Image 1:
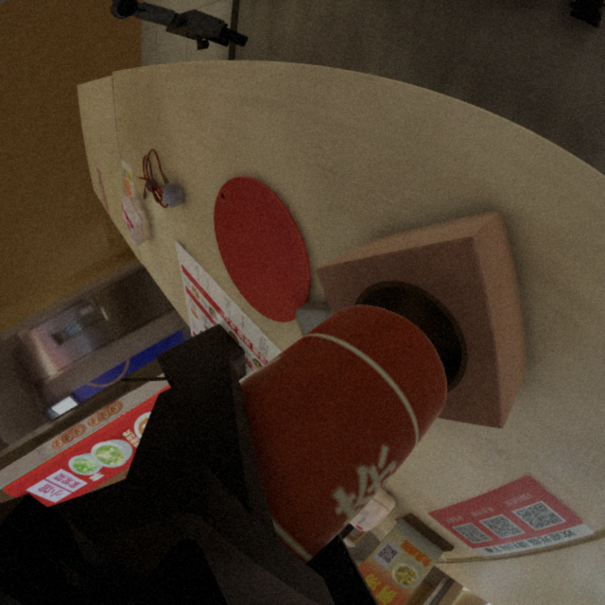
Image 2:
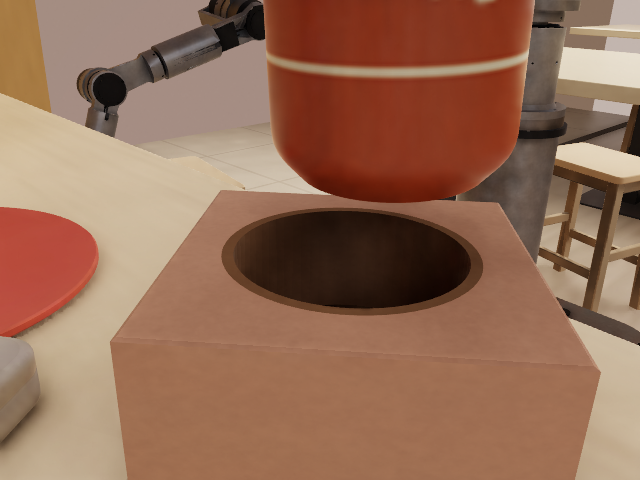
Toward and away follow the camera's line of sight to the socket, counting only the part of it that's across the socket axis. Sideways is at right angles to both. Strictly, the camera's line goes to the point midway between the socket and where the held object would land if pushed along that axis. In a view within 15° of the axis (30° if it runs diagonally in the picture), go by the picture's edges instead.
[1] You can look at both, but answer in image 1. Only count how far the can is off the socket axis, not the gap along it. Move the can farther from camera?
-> Yes
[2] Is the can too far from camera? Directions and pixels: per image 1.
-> No
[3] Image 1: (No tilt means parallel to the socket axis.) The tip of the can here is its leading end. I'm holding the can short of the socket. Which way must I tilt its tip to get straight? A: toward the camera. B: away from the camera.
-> B
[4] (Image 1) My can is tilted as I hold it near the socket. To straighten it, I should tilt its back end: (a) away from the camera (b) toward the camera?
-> b
